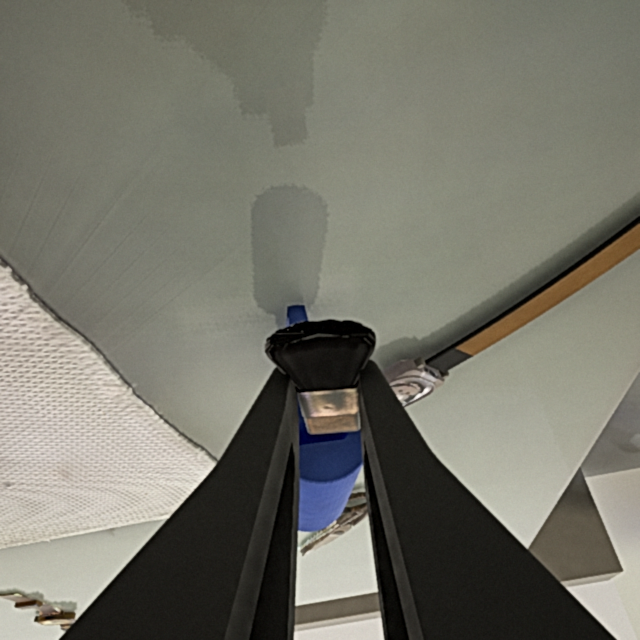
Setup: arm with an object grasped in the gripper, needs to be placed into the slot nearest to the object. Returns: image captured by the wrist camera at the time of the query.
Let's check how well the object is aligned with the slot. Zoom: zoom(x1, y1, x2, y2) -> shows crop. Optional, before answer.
zoom(180, 280, 480, 580)
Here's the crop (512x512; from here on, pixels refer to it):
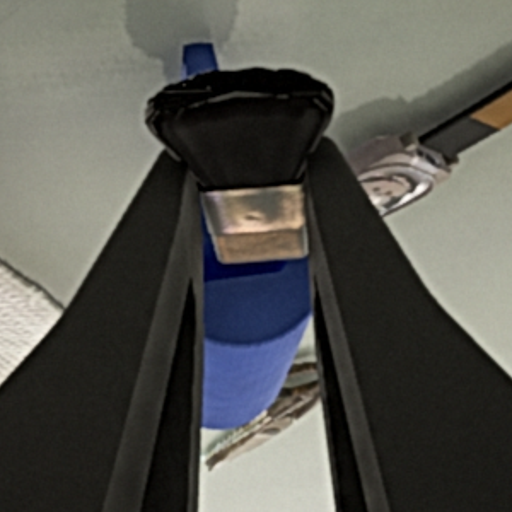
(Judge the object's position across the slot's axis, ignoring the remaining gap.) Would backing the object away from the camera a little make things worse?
No
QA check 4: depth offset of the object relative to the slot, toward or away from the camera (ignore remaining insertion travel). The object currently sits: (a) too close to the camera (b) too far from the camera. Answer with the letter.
a
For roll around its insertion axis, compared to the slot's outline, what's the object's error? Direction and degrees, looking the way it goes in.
Clockwise 7.6°
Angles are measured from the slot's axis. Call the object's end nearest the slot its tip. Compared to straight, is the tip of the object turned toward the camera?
No
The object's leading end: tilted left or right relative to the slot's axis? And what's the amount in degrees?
Right, 10.0°
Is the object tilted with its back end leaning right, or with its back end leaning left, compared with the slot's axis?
Left
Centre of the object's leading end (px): (262, 251)
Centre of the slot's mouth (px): (238, 258)
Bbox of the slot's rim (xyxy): [188, 236, 287, 281]
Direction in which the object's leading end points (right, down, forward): [0.09, 0.57, 0.82]
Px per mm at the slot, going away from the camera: 5.8
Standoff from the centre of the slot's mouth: 2.26 cm
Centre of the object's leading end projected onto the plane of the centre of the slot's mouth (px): (246, 313)
